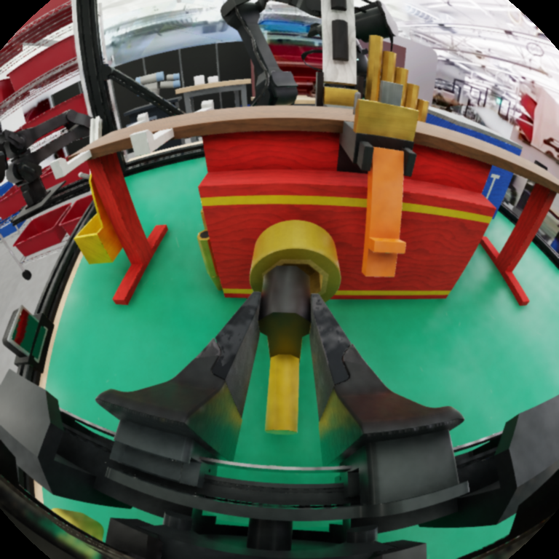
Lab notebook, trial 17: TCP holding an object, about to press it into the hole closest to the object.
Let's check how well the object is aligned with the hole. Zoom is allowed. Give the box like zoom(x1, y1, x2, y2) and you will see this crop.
zoom(200, 220, 420, 440)
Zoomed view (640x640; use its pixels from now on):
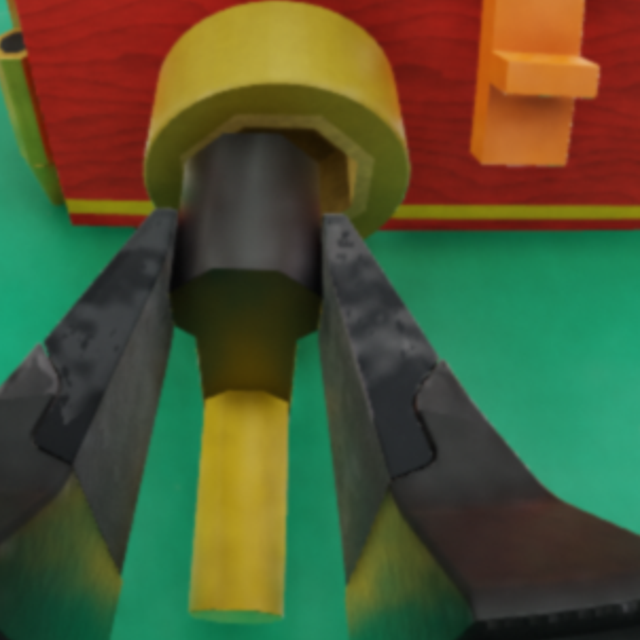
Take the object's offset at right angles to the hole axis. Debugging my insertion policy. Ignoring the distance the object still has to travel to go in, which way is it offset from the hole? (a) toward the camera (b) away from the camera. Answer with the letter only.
a
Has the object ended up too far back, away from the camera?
No
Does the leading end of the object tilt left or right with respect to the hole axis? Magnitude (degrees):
0.8° right
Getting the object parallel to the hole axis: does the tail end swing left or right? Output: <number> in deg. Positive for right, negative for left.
0.8
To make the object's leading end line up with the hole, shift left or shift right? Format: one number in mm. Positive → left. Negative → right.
-4.2
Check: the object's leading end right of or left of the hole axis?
Left
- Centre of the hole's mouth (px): (276, 184)
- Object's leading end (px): (252, 179)
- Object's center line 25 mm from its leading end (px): (246, 302)
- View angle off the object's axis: 46.7°
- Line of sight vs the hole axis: 47.6°
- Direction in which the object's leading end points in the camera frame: [0.05, -0.72, 0.69]
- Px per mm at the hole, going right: 5.7
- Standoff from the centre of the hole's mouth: 2.7 mm
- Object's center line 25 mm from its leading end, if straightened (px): (248, 303)
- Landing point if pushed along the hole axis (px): (252, 168)
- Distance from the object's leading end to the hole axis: 5.9 mm
